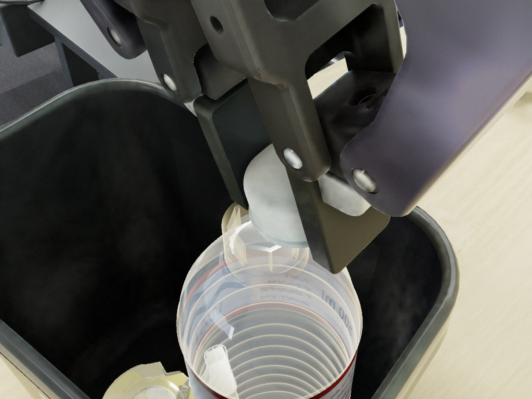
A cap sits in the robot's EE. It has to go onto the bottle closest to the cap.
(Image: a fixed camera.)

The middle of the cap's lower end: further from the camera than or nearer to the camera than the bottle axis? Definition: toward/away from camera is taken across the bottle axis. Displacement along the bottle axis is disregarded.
nearer
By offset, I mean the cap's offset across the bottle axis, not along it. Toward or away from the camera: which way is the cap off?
Toward the camera
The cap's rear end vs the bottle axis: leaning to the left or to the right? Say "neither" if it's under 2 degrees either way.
left
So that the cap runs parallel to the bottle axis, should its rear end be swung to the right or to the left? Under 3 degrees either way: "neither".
right
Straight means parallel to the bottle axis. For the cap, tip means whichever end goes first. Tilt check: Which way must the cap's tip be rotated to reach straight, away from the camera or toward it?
The tip must be rotated 3° toward the camera.
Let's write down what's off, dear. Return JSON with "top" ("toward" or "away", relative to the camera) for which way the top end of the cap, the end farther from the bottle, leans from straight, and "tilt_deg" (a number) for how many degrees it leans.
{"top": "toward", "tilt_deg": 3}
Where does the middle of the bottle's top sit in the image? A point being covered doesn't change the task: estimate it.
(265, 222)
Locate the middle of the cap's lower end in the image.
(304, 203)
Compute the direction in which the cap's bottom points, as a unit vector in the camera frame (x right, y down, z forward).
[0.22, 0.64, 0.73]
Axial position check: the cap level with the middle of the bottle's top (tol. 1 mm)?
no
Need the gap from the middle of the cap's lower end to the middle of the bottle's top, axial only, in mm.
15.9
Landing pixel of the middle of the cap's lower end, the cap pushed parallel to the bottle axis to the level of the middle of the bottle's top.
(303, 242)
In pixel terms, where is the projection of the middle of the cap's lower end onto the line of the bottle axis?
(263, 182)
